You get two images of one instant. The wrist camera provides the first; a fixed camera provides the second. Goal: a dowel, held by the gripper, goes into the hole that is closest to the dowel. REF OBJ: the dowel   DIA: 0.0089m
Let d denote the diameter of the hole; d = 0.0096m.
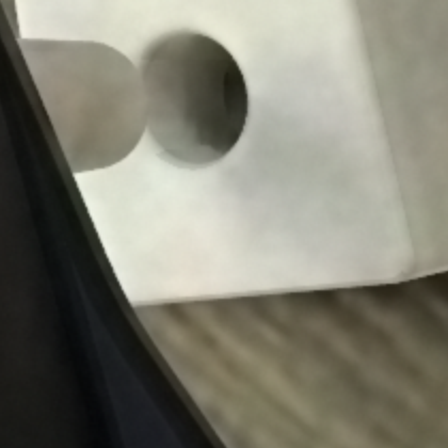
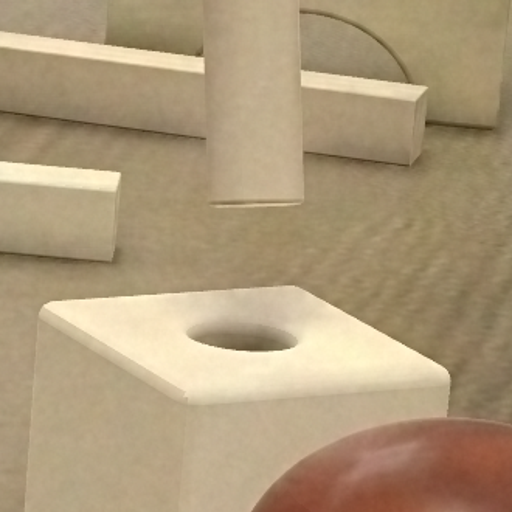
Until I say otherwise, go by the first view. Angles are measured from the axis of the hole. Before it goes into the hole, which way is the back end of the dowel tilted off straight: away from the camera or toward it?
The back end is tilted 17° toward the camera.
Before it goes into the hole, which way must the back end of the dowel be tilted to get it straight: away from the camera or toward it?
The back end must be tilted 17° away from the camera.
